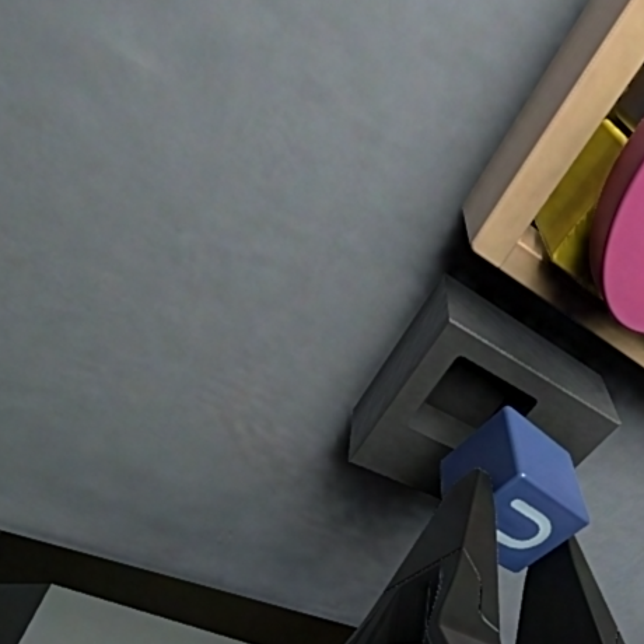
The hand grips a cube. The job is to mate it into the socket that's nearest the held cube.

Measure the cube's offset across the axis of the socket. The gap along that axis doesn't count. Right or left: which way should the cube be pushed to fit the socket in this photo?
It should be pushed to the left.

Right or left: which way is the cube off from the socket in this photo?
It's off to the right.

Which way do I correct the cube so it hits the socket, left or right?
left

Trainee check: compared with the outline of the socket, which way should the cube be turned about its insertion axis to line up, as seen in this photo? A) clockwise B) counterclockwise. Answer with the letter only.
B

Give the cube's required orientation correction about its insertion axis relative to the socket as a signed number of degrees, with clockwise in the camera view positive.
-9°

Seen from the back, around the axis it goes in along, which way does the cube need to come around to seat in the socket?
Counterclockwise

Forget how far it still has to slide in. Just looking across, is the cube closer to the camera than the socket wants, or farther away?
farther away

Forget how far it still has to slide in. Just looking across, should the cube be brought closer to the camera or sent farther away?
closer

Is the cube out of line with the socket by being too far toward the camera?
No
